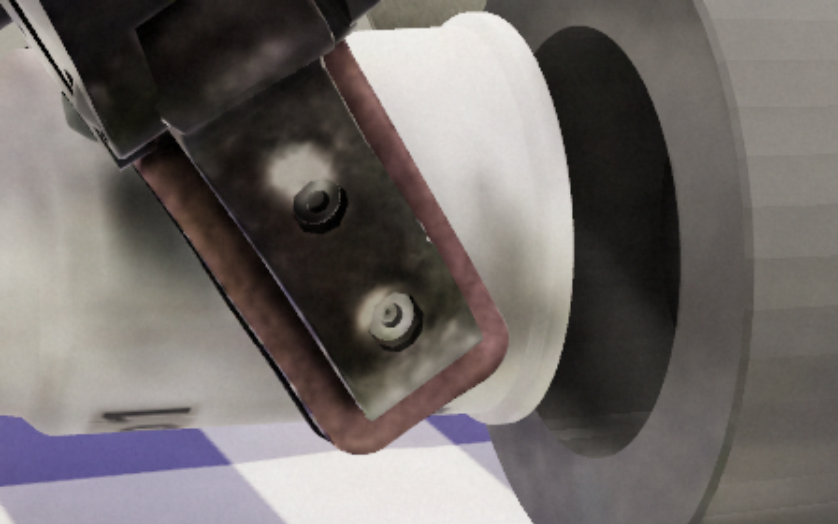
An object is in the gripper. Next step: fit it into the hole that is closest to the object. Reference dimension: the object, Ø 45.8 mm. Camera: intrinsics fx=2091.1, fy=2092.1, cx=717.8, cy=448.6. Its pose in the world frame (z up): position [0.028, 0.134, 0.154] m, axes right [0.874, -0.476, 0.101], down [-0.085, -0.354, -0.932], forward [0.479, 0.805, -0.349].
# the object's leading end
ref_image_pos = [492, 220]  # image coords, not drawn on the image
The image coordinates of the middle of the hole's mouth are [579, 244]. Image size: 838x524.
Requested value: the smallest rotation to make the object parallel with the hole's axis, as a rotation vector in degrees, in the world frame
[0, 1, 1]

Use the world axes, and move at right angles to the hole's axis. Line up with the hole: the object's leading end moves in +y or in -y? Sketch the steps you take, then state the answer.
Move down in the image ≈ 3.0 mm, along [0.00, -0.28, -0.96]
Move away from the camera ≈ -13.7 mm, along [0.00, 0.96, -0.28]
y: 3.0 × -0.28 + -13.7 × 0.96 = -14.0 mm
Answer: -y

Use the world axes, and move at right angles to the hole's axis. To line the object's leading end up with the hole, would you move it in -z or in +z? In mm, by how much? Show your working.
Move down in the image ≈ 3.0 mm, along [0.00, -0.28, -0.96]
Move away from the camera ≈ -13.7 mm, along [0.00, 0.96, -0.28]
z: 3.0 × -0.96 + -13.7 × -0.28 = 1.0 mm
Answer: 1.0 mm +z

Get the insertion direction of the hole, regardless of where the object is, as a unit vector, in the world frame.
[1.00, 0.00, 0.00]

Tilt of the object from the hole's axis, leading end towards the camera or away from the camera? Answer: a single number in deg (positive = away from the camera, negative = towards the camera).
-1

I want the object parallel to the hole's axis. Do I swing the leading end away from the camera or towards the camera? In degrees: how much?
1° away

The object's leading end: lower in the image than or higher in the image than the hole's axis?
Higher

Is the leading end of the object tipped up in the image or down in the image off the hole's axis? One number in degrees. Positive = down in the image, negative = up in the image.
-1

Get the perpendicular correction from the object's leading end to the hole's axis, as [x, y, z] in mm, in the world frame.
[0.0, -14.0, 1.0]

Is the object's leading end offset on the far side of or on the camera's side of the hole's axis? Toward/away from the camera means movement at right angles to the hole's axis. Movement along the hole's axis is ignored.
Far side

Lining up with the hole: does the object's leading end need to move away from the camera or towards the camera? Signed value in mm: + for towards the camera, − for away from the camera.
13.7

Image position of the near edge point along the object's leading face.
[574, 215]

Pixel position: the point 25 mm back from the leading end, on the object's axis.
[274, 231]

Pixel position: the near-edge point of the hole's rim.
[680, 242]

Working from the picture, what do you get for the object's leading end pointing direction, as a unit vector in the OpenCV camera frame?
[0.88, -0.10, 0.46]

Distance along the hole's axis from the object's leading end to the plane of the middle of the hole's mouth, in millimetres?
4.2 mm

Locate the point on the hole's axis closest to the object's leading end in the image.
[544, 246]

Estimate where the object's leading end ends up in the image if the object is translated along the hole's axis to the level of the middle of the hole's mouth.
[526, 219]
